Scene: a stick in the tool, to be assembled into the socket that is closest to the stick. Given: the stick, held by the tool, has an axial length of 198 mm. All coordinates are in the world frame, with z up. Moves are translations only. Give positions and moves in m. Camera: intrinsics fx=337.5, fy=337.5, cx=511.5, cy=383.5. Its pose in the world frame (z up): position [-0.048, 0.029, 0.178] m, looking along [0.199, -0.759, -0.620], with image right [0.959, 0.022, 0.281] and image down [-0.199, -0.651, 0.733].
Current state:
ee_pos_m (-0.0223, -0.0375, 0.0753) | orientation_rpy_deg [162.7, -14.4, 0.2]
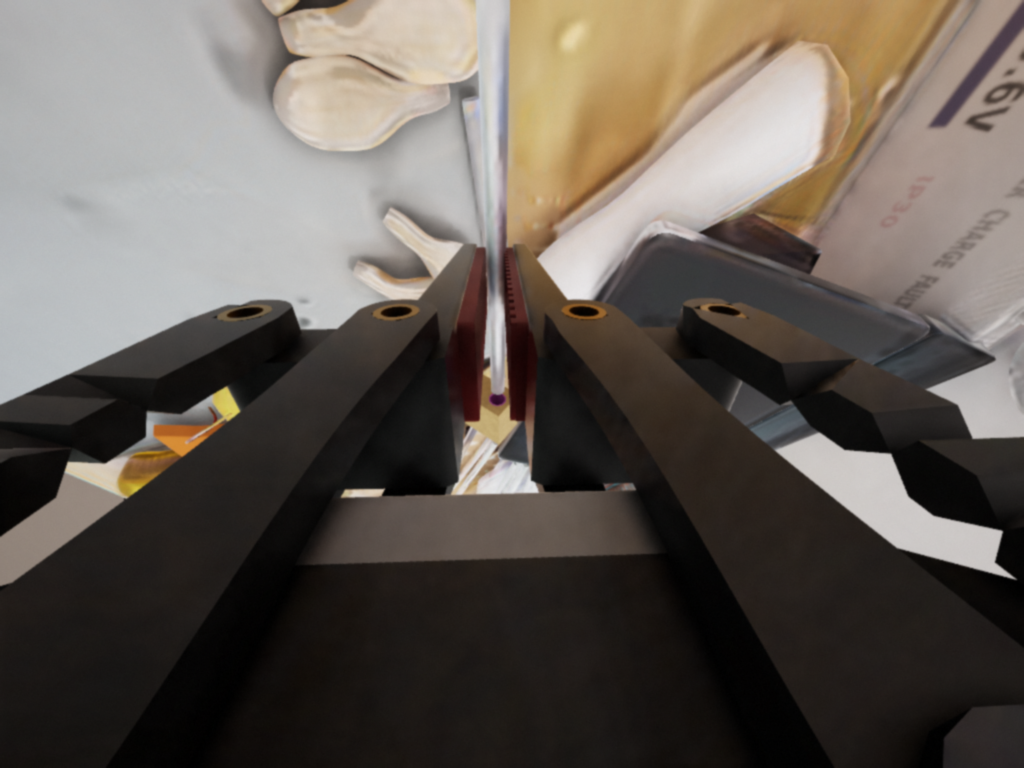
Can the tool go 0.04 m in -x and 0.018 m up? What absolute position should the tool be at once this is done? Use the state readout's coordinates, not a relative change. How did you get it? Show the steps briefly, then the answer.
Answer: Now at (-0.0223, -0.0375, 0.0753)
Move by (-0.0400, 0.0000, 0.0180)
x: -0.0223 - 0.0400 = -0.0623
y: -0.0375 + 0.0000 = -0.0375
z: 0.0753 + 0.0180 = 0.0933
Answer: (-0.0623, -0.0375, 0.0933)
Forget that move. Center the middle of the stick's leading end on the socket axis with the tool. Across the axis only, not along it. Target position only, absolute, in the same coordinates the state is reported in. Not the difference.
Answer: (-0.0220, -0.0375, 0.0730)
